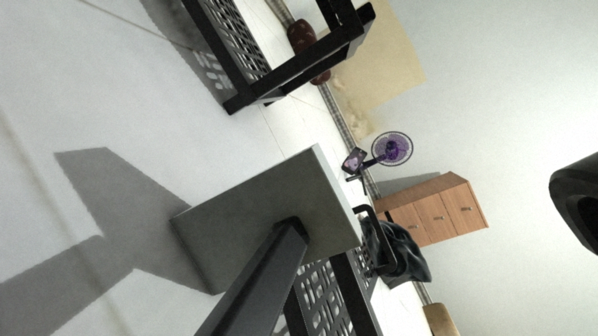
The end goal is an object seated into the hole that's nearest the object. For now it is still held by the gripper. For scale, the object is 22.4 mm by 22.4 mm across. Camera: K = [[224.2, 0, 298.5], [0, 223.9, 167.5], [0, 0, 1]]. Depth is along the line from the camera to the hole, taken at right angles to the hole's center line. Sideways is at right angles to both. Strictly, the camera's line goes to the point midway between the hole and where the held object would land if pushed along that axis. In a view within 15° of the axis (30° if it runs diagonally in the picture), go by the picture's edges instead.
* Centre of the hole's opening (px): (290, 234)
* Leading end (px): (287, 241)
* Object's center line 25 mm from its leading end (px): (273, 266)
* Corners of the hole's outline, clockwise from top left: (269, 225), (297, 213), (312, 242), (284, 252)
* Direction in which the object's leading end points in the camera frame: [0.27, -0.26, 0.93]
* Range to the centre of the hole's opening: 17.2 cm
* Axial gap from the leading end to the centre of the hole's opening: 13 mm
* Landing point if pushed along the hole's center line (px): (291, 232)
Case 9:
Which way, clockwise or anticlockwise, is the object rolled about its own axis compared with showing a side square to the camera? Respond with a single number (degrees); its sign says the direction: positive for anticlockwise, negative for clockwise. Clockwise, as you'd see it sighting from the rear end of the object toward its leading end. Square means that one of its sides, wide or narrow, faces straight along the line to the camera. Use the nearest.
-24.2
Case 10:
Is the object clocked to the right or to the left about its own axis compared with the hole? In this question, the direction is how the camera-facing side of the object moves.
Left
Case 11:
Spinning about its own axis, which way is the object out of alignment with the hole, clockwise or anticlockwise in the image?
It's out anticlockwise.
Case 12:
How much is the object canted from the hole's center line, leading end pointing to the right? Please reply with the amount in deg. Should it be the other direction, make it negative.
1.5
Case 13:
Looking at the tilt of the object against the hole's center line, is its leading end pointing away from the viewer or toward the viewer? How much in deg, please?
3.7° toward
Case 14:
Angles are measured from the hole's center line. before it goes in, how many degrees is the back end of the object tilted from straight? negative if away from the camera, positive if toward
-3.7°
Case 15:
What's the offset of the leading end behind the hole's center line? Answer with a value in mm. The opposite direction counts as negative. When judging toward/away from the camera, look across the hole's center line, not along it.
-2
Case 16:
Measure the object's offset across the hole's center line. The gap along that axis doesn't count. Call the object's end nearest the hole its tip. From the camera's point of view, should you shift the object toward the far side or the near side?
The far side
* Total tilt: 4.0°
